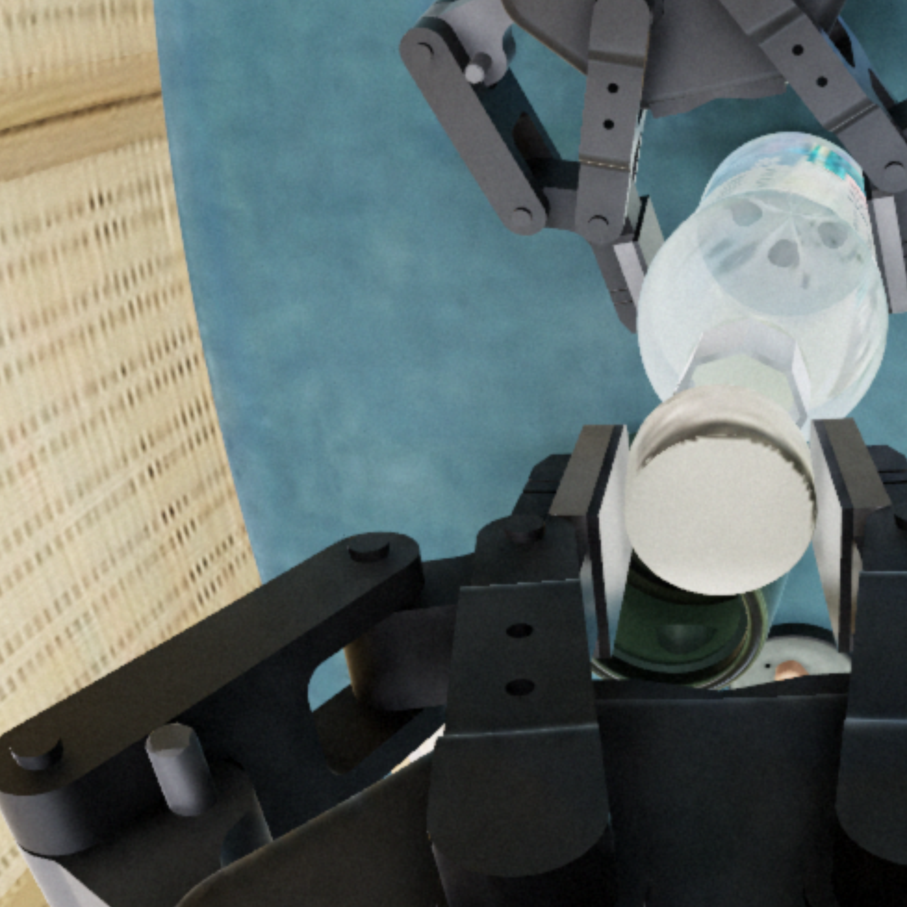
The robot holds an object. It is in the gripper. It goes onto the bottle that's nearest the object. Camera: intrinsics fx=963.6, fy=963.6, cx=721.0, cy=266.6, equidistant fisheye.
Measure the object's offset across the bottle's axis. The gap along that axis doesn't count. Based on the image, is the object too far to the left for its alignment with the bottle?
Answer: Yes
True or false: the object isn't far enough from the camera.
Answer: False
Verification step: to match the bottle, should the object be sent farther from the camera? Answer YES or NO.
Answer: NO
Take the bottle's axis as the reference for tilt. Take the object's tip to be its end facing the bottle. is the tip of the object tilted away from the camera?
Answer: yes
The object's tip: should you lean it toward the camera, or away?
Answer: toward
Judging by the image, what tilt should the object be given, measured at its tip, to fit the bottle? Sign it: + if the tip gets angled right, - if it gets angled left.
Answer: 8°
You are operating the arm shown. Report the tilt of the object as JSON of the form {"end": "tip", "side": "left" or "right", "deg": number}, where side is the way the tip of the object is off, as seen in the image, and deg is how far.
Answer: {"end": "tip", "side": "left", "deg": 8}
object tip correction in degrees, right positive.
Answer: 8
